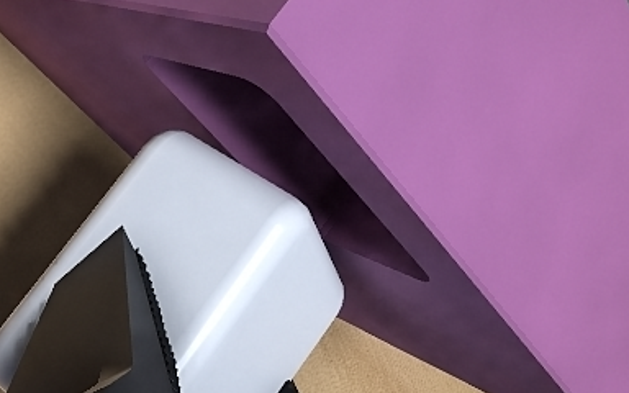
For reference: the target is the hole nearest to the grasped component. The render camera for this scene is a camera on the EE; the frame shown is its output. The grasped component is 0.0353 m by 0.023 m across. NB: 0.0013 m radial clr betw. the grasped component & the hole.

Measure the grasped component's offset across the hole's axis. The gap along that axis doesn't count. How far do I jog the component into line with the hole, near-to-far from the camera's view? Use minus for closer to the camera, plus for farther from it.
-14.3 mm
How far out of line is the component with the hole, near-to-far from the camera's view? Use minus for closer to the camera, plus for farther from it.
+14.3 mm
